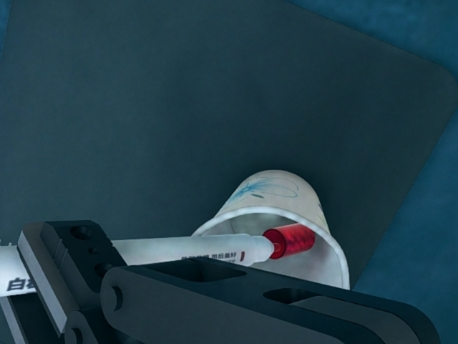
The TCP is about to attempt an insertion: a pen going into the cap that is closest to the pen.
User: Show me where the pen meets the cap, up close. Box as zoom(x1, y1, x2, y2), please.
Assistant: zoom(220, 200, 320, 300)
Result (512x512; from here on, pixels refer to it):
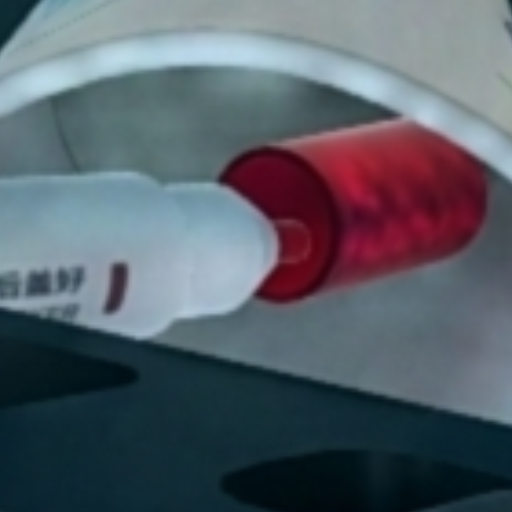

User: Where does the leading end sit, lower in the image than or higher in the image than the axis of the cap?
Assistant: lower

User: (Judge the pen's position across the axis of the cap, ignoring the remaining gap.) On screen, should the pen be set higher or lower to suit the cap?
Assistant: higher

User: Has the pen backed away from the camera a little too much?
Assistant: No

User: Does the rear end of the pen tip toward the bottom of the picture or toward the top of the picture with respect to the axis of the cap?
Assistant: up

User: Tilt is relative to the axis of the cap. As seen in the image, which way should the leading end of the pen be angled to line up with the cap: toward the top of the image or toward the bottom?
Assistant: top

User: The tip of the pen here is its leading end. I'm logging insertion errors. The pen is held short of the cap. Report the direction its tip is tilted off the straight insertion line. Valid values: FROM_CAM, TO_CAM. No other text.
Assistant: TO_CAM

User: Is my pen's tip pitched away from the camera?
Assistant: No.

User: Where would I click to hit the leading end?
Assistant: [300, 240]

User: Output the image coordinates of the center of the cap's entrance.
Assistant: [272, 225]

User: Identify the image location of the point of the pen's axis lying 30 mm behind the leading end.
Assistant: [85, 258]

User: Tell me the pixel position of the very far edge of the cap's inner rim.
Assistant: [217, 238]

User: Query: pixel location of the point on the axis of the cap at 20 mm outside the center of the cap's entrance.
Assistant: [153, 253]

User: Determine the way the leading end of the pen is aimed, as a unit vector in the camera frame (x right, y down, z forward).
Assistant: [0.70, 0.07, 0.71]

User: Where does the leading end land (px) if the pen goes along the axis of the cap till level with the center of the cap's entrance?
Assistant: [324, 234]

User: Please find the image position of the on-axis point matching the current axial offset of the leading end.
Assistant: [247, 231]

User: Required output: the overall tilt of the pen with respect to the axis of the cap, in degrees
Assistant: 7 degrees
